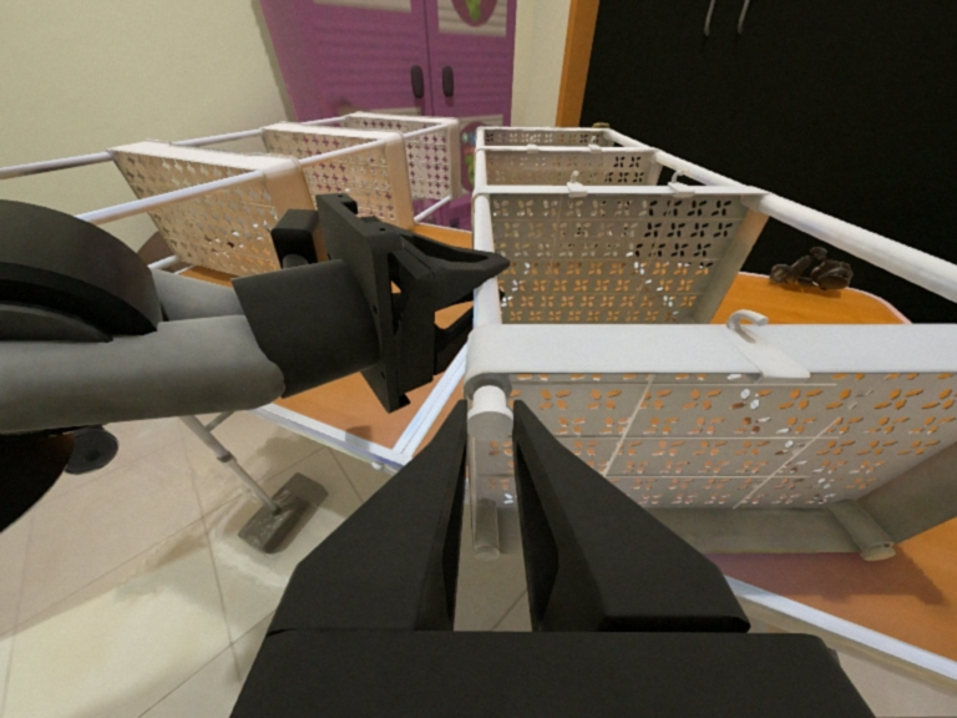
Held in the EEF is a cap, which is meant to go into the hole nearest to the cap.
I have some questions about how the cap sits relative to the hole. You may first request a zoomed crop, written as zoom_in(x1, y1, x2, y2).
zoom_in(430, 340, 560, 470)
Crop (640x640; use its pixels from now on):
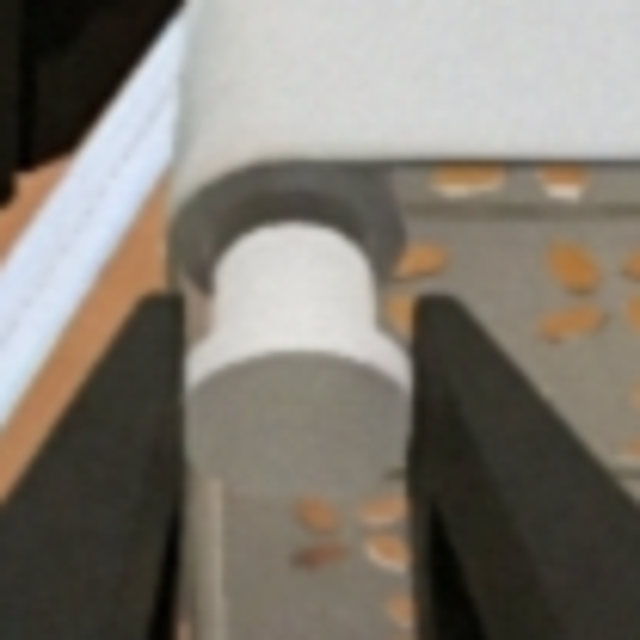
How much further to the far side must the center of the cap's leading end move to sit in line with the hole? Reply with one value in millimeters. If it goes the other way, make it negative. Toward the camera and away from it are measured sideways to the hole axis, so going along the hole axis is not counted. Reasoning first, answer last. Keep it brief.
Leading end at [292, 273], hole at [290, 249]
Gap along the axis ≈ 0.7 mm
Pushed straight in, it lands at [292, 267]
Its miss has a component of 17.8 px to the far side
Scale that way ≈ 8.26 px/mm
Offset = 17.8 / 8.26 = 2.2 mm
Answer: -2.2
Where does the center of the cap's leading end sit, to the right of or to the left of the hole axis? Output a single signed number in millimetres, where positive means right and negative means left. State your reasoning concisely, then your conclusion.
Leading end at [292, 273], hole at [290, 249]
Gap along the axis ≈ 0.7 mm
Pushed straight in, it lands at [292, 267]
Its miss has a component of 1.1 px right
Scale that way ≈ 12.15 px/mm
Offset = 1.1 / 12.15 = 0.1 mm
Answer: 0.1
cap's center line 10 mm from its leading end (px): [295, 368]
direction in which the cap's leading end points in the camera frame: [0.00, -0.65, 0.76]
